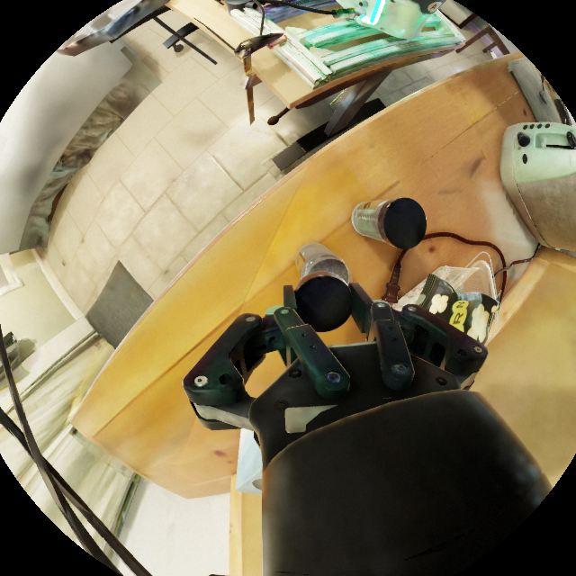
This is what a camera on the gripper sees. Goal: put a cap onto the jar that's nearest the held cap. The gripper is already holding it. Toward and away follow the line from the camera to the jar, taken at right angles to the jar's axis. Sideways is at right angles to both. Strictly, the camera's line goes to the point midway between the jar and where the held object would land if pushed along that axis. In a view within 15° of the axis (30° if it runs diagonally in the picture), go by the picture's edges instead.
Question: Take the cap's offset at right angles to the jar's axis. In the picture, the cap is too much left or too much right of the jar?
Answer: Too much left

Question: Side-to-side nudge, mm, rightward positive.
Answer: 12.3 mm

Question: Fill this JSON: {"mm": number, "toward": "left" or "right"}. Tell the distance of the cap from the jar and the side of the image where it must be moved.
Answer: {"mm": 12.3, "toward": "right"}

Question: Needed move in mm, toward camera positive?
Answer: 2.4 mm

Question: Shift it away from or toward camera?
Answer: Toward

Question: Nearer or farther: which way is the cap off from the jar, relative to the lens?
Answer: Farther
